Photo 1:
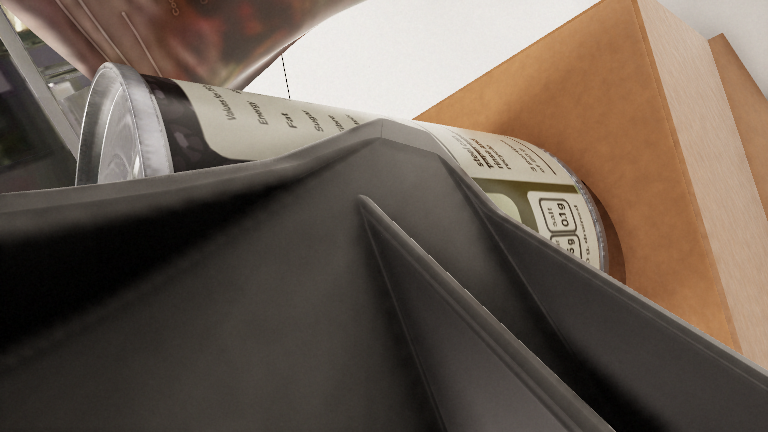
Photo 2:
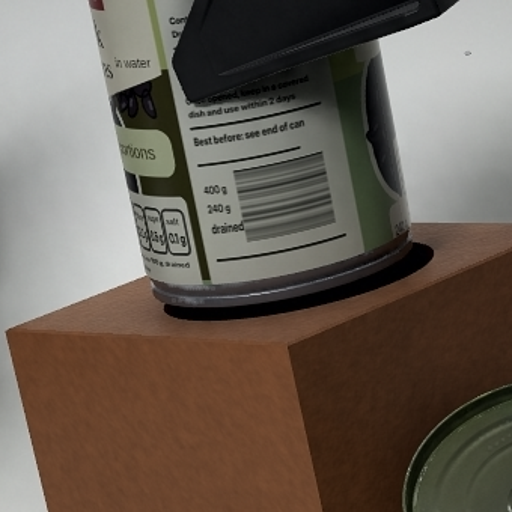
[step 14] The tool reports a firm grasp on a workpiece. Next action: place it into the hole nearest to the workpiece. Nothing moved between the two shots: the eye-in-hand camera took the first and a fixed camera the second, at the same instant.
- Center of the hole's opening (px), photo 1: (504, 272)
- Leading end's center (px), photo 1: (494, 255)
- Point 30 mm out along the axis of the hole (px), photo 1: (436, 277)
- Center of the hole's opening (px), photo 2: (298, 279)
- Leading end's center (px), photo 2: (282, 267)
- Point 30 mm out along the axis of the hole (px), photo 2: (275, 171)
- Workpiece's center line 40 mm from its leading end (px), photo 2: (254, 124)
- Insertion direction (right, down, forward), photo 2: [0.20, 0.95, 0.23]
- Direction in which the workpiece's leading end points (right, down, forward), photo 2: [0.19, 0.95, 0.27]
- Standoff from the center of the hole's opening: 3.3 mm
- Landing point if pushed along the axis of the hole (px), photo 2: (285, 279)
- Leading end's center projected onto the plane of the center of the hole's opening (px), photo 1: (501, 255)

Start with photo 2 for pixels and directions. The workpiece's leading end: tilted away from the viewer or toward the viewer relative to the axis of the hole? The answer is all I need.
Away

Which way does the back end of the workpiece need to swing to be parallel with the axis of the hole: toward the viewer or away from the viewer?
Away

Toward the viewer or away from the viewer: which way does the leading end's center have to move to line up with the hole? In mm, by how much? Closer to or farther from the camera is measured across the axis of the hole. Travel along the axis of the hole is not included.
Toward, 4.2 mm

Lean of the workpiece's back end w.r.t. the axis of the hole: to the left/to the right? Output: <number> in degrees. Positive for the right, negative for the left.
1

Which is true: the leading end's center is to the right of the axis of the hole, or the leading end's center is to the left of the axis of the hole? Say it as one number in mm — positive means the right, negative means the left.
-3.5

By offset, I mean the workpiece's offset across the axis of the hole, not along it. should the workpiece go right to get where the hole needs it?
yes
